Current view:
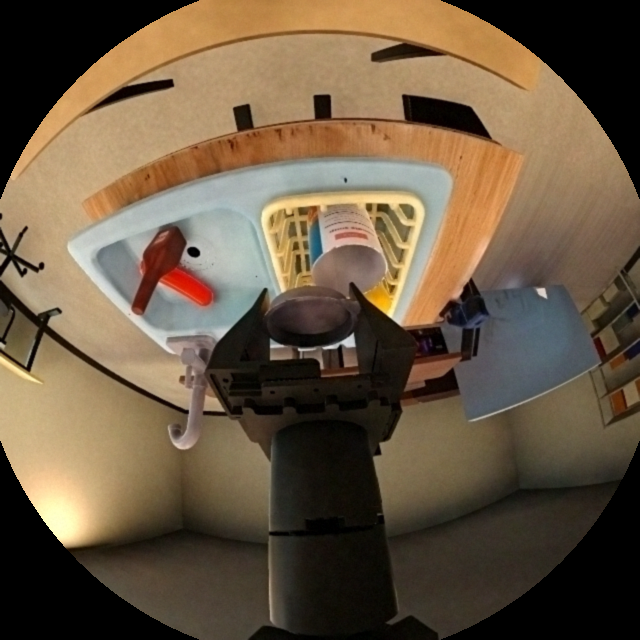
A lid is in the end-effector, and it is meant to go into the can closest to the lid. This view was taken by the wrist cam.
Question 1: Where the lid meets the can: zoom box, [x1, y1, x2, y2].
[170, 140, 440, 410]
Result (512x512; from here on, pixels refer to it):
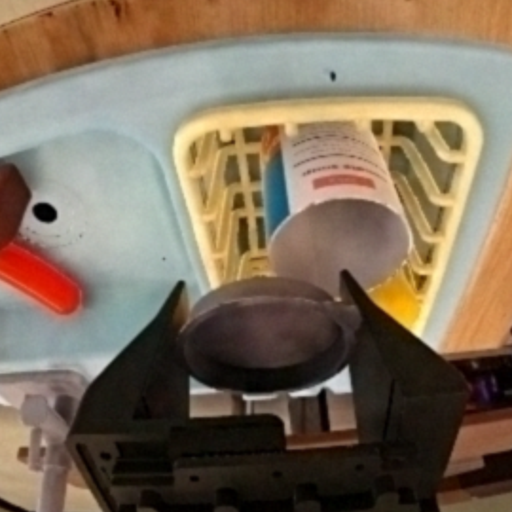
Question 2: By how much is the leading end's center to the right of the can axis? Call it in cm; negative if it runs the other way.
-3.3
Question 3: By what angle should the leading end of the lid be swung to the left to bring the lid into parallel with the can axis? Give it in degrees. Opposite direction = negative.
0
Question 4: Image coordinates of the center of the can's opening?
(340, 253)
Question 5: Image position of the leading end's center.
(265, 328)
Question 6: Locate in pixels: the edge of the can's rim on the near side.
(338, 197)
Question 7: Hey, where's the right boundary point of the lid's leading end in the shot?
(343, 319)
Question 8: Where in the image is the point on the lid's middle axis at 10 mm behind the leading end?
(266, 350)
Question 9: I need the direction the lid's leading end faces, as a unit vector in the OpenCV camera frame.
[-0.06, -0.83, 0.55]
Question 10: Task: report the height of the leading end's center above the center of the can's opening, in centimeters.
3.3
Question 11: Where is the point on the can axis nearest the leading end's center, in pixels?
(353, 317)
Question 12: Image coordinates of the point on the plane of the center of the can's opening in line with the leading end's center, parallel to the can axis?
(262, 263)
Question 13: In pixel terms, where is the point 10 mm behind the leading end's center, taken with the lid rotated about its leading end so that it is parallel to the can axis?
(266, 350)
